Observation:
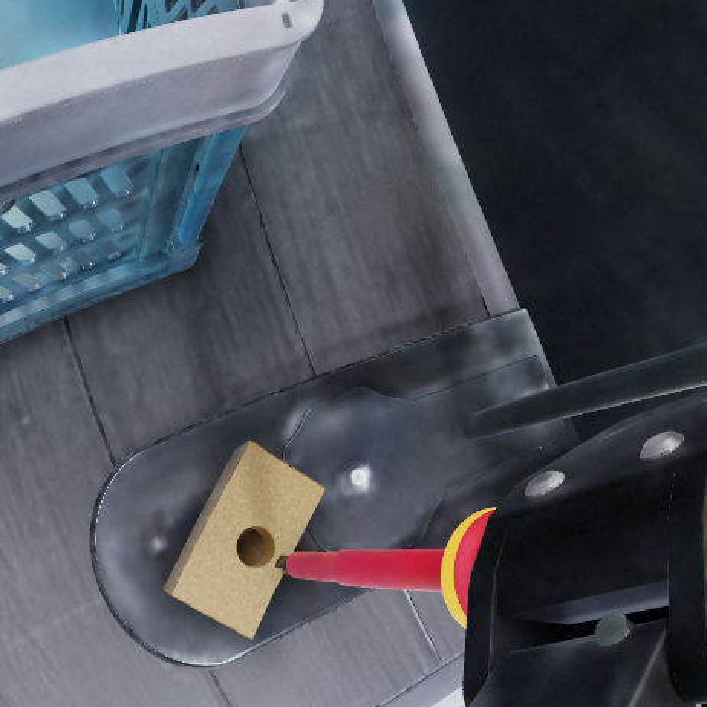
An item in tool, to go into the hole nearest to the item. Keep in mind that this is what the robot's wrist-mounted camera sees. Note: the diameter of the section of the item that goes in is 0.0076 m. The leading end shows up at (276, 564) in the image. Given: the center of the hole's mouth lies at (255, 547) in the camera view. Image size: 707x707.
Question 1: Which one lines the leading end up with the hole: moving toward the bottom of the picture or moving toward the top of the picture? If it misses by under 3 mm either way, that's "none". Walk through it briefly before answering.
Leading end at (276, 564), hole at (255, 547)
Gap along the axis ≈ 5.0 mm
Pushed straight in, it lands at (273, 563)
Its miss has a component of 16.1 px toward the bottom of the picture
Scale that way ≈ 3.3 px/mm
Offset = 16.1 / 3.3 = 4.9 mm
Final answer: up
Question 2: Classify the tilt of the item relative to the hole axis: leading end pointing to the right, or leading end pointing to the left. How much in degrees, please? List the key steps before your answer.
Leading end at (276, 564)
50 mm back along its center line: (351, 568)
If it were straight, that would be at (319, 568)
The difference has a component of 33.2 px to the right
At about 3.78 px/mm, that's 33.2 / 3.78 = 8.8 mm
Its back end leans asin(8.8 / 50) = 10° that way, so its leading end points to the left
Final answer: left, 10 degrees
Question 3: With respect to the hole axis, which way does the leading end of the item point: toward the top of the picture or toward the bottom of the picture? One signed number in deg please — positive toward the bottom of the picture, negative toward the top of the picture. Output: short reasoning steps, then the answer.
Leading end at (276, 564)
50 mm back along its center line: (351, 568)
If it were straight, that would be at (319, 568)
The difference has a component of 0.2 px toward the bottom of the picture
At about 4.09 px/mm, that's 0.2 / 4.09 = 0.0 mm
Its back end leans asin(0.0 / 50) = 0° that way
Final answer: 0
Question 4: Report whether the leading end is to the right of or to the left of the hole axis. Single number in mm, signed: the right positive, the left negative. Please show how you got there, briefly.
Leading end at (276, 564), hole at (255, 547)
Gap along the axis ≈ 5.0 mm
Pushed straight in, it lands at (273, 563)
Its miss has a component of 18.0 px to the right
Scale that way ≈ 3.07 px/mm
Offset = 18.0 / 3.07 = 5.9 mm
Final answer: 5.9
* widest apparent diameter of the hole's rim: 42 px
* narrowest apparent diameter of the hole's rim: 39 px
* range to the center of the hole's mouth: 24.9 cm
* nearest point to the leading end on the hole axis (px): (258, 547)
